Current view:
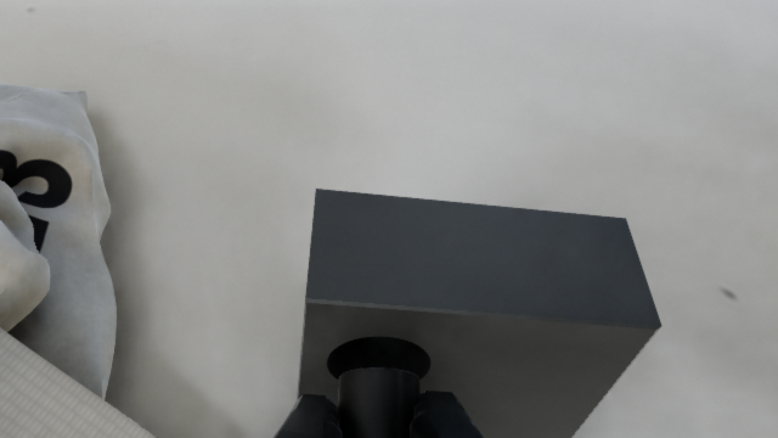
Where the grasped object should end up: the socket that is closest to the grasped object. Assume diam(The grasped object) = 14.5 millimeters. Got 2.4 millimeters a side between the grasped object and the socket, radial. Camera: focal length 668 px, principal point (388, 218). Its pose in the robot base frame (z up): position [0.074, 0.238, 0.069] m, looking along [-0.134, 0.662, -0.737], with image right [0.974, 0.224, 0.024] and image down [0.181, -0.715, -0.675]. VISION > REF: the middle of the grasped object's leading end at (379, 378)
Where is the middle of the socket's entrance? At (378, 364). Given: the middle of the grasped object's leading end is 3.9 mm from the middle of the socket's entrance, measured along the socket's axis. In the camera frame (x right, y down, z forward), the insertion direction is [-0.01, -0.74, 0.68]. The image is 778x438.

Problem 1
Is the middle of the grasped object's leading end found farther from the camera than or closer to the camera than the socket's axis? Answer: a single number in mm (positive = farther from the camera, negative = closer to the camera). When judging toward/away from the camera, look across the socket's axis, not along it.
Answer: -2

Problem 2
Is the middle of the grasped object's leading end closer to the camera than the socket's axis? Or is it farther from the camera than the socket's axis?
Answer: Closer

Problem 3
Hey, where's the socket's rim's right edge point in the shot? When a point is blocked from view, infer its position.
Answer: (430, 364)

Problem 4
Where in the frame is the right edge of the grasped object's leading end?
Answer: (419, 378)

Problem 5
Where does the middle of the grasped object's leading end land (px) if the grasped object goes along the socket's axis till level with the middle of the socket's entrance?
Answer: (379, 359)

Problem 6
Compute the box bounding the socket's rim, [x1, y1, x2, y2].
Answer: [326, 336, 430, 390]

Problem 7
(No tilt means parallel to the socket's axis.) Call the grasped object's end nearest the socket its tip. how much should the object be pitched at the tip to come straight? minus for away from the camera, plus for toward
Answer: -14°

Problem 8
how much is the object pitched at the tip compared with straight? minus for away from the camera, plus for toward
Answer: +14°

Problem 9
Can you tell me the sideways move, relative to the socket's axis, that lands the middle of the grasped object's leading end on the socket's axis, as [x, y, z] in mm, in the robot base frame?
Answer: [-0.1, 0.0, -2.0]

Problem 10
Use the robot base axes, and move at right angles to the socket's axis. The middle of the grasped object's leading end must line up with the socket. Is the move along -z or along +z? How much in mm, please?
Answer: 2 mm -z

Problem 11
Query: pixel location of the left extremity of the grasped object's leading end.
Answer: (339, 377)

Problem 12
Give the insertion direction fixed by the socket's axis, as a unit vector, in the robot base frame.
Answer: [-0.23, 0.97, 0.00]

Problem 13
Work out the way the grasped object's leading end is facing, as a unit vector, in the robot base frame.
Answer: [-0.21, 0.95, 0.24]

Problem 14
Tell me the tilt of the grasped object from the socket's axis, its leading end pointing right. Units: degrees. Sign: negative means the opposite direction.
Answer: 1

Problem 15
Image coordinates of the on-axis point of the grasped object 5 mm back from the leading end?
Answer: (378, 406)
